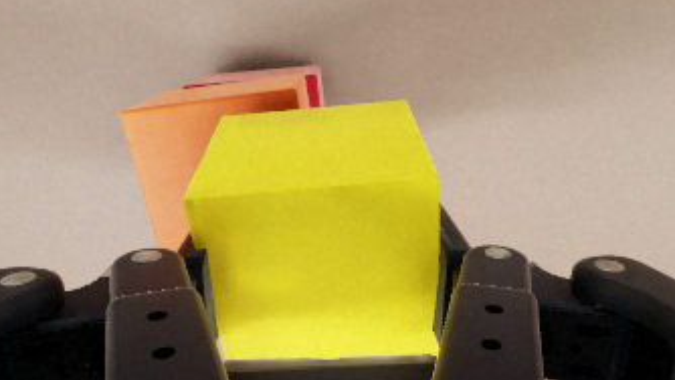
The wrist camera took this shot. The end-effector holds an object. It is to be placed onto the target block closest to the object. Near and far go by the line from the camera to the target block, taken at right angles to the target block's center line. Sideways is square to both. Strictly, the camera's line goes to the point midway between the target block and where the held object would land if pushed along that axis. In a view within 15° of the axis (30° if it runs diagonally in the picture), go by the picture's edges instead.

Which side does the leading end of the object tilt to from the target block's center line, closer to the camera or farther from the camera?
closer

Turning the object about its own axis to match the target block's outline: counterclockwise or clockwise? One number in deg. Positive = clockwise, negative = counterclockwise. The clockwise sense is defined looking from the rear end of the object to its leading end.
-3

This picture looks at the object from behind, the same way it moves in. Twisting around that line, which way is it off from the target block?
Clockwise.

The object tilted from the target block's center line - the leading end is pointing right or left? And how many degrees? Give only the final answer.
left, 4 degrees

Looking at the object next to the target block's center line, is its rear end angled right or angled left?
right

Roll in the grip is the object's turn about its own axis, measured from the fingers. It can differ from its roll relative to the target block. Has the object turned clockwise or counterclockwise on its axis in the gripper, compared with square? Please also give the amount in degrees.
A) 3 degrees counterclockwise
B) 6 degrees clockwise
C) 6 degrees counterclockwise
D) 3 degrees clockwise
C
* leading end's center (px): (324, 190)
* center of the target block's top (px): (226, 185)
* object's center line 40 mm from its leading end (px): (325, 269)
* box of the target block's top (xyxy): [116, 86, 324, 274]
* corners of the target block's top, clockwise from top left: (116, 110), (296, 86), (324, 251), (163, 274)
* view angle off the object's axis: 26 degrees
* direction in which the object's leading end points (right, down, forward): [-0.07, -0.52, 0.85]
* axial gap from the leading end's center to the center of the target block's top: 6.2 mm
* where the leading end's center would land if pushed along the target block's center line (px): (325, 184)
